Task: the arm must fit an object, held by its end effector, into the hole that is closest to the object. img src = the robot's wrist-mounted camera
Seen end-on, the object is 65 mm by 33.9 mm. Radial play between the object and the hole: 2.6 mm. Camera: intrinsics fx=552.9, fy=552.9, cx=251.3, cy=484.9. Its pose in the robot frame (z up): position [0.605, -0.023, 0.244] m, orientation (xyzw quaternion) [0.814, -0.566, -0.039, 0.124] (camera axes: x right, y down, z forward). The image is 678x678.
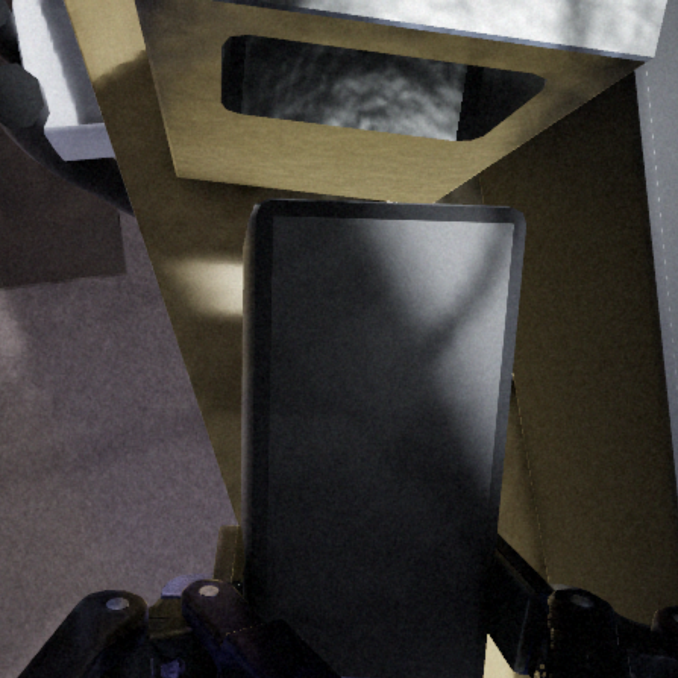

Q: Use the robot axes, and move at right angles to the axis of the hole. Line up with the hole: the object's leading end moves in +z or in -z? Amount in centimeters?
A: +z, 0.1 cm
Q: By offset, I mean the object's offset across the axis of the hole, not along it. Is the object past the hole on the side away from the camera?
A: Yes
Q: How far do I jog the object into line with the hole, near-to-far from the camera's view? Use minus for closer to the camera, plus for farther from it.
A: -3 mm
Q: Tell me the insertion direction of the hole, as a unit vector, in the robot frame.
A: [0.96, 0.27, 0.00]
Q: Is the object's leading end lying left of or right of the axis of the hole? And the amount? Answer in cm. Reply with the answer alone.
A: Right, 0.5 cm
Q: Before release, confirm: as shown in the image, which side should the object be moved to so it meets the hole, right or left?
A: Left
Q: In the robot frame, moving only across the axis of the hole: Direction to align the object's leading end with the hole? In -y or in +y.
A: +y
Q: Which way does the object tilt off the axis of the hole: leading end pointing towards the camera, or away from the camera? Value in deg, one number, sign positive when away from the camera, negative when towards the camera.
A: 3
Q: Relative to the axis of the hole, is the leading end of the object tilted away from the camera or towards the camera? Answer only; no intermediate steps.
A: Away
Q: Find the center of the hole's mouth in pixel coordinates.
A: (369, 96)
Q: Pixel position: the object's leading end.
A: (375, 217)
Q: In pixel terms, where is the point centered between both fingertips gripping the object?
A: (350, 555)
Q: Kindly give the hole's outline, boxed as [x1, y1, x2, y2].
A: [220, 30, 559, 143]
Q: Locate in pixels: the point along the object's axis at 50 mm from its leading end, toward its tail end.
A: (365, 417)
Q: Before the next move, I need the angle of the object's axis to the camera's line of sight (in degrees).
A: 75 degrees
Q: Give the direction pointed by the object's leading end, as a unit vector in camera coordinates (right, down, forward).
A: [0.01, -0.98, -0.18]
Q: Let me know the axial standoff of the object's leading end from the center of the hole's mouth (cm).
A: 2.6 cm
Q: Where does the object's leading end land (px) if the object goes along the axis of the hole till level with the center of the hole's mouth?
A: (390, 101)
